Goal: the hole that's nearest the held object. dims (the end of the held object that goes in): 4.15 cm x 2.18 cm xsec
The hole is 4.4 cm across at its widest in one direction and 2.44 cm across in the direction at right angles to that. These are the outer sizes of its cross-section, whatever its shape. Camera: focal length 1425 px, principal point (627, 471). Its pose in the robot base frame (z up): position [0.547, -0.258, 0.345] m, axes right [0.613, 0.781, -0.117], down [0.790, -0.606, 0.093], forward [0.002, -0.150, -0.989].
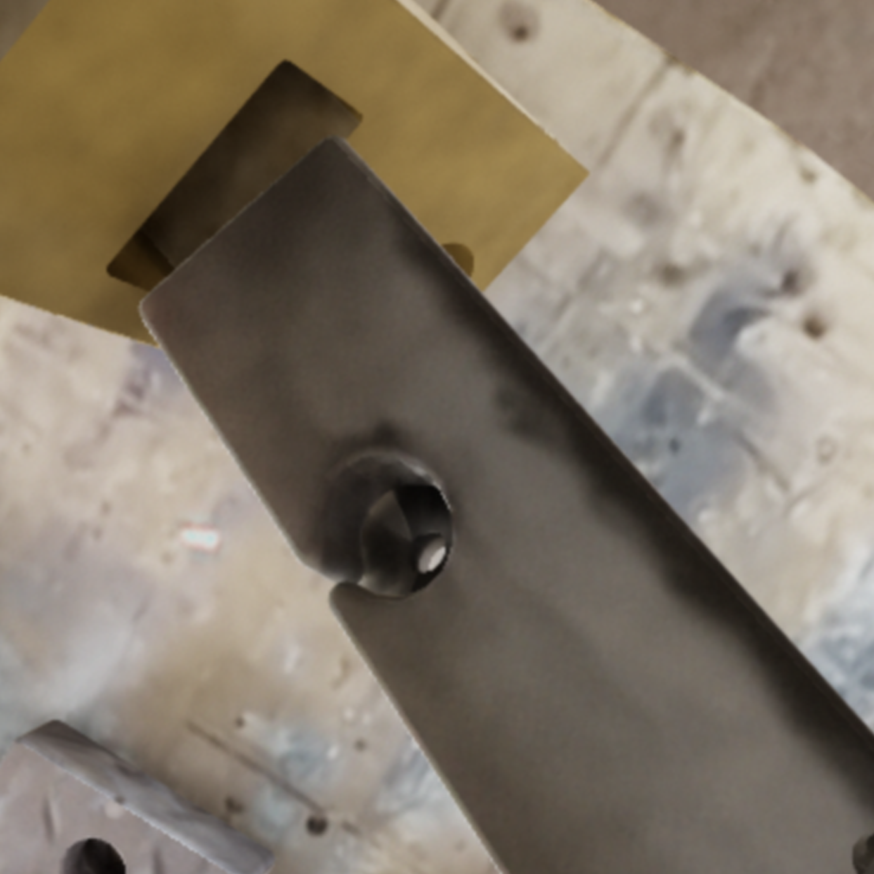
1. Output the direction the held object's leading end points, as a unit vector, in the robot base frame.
[-0.86, -0.13, -0.50]

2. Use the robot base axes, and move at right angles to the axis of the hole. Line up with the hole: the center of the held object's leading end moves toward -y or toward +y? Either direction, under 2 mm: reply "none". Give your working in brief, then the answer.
Move to the right ≈ 2.9 mm, along [-0.07, 0.97, -0.23]
Move further from the camera ≈ -0.5 mm, along [0.34, -0.19, -0.92]
y: 2.9 × 0.97 + -0.5 × -0.19 = 2.9 mm
So: +y

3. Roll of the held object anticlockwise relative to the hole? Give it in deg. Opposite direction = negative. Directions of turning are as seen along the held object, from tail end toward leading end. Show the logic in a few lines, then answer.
Across its leading end, its midline runs from (175, 335) to (359, 166)
Matched to the hole, that would run from (187, 343) to (348, 157)
So it's rolled about 8° clockwise
So: -8

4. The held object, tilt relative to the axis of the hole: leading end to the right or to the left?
right

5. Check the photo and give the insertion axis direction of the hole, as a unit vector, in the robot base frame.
[-0.94, -0.14, -0.32]

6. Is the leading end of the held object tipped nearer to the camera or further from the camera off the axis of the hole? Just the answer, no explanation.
further

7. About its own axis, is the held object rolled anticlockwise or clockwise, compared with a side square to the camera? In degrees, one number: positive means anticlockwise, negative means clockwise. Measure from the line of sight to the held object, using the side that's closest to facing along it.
8

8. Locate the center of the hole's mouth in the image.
(238, 192)

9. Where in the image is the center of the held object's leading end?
(267, 251)

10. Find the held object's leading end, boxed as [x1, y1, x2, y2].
[130, 126, 394, 365]

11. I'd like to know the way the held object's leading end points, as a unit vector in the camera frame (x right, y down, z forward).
[-0.57, -0.64, 0.51]

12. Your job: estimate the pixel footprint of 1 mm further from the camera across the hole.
4.0

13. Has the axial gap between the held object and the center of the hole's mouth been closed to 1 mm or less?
no

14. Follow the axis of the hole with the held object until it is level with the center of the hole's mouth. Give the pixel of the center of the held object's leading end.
(226, 205)

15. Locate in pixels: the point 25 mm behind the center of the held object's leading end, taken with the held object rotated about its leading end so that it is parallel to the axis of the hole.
(360, 355)

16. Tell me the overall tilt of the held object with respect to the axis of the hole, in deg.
12
